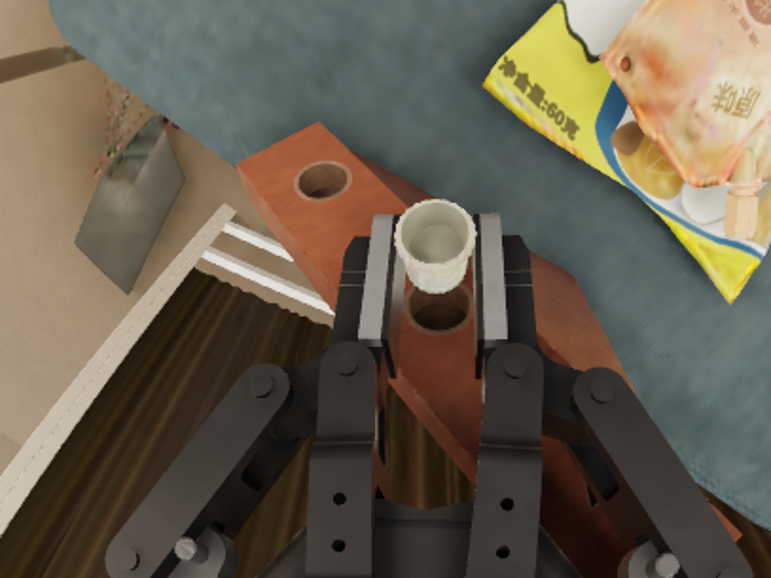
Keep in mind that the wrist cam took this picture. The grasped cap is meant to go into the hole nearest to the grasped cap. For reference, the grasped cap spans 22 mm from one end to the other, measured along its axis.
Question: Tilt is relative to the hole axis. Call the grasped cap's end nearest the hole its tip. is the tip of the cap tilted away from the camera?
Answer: yes
